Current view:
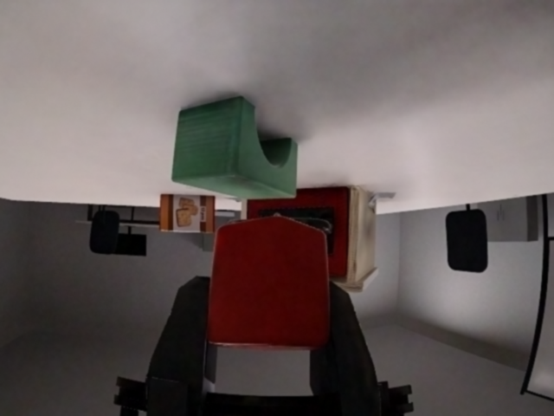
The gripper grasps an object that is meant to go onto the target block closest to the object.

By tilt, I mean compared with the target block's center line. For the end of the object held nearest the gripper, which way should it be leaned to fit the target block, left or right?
right

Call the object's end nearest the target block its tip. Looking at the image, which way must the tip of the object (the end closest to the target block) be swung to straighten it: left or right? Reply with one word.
left

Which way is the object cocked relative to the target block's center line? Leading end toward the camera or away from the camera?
Away

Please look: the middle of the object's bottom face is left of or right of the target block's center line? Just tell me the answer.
Right

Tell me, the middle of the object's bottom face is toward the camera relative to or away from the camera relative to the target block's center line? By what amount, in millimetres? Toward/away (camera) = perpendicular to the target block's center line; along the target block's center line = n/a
Unclear from this view: probably between 25.0 mm toward and 13.0 mm toward. A closer look or another angle would help.

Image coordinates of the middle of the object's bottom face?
(270,240)

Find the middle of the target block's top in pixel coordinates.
(242,191)

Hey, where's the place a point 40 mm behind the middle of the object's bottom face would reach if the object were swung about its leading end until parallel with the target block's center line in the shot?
(268,338)

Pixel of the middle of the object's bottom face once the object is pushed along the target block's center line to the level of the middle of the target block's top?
(271,186)
